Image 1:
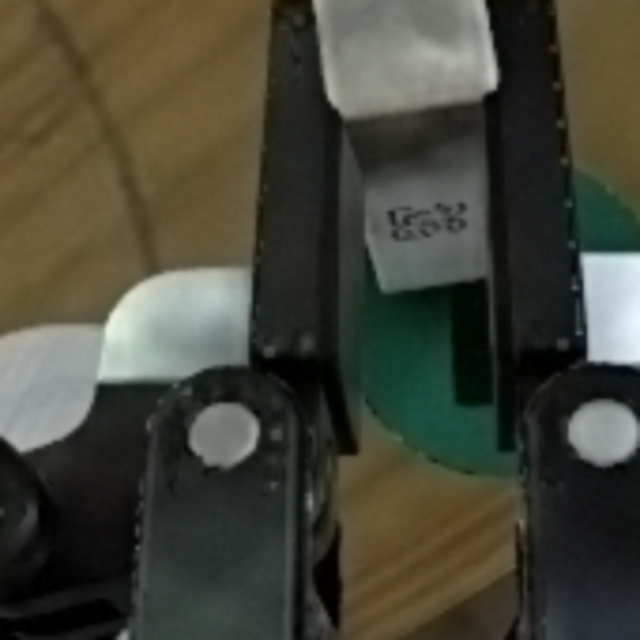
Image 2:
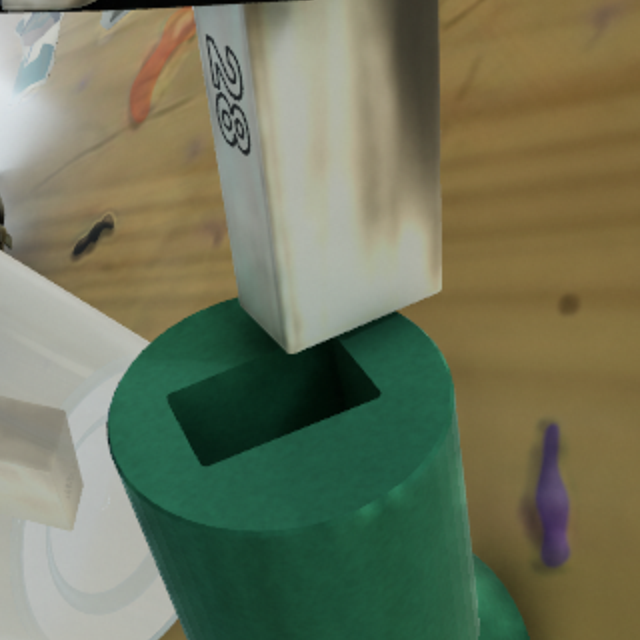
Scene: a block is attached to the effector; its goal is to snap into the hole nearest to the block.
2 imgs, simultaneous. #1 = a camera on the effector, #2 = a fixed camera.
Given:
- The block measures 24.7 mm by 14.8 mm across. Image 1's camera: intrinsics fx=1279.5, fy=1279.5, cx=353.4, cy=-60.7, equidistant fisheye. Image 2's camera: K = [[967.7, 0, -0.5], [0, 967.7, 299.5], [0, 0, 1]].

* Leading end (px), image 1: (421, 203)
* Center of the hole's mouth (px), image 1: (507, 313)
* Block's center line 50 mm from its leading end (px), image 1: (407, 80)
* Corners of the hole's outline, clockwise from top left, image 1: (447, 227), (557, 221), (567, 400), (454, 406)
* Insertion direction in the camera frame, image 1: [0.07, 0.37, 0.93]
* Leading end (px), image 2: (337, 299)
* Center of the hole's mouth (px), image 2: (268, 395)
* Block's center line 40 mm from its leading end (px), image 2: (315, 43)
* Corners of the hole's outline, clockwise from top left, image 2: (164, 395), (328, 328), (384, 395), (202, 468)
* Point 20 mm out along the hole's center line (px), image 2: (239, 285)
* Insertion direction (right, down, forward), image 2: [0.34, 0.76, 0.56]
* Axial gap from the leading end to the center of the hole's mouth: 1.3 mm
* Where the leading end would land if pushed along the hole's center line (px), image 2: (339, 306)
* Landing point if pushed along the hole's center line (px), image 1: (421, 205)
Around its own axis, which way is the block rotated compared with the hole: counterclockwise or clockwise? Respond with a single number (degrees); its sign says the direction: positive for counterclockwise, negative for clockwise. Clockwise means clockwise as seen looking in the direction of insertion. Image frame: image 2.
7
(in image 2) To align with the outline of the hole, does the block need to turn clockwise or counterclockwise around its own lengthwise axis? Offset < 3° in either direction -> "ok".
Clockwise
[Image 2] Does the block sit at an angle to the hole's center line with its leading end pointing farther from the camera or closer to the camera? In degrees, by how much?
Closer, 2°
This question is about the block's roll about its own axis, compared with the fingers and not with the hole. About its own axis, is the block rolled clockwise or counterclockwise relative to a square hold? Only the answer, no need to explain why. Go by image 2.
Counterclockwise
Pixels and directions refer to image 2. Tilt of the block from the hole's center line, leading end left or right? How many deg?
Left, 5°
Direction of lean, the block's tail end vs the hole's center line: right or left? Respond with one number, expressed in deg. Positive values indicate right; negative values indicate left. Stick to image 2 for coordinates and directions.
5
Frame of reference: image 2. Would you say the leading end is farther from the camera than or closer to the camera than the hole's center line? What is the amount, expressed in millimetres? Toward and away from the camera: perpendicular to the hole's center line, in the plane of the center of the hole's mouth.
Farther, 15.6 mm
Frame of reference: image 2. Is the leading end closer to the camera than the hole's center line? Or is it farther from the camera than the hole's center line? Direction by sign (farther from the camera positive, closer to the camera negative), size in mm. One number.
15.6
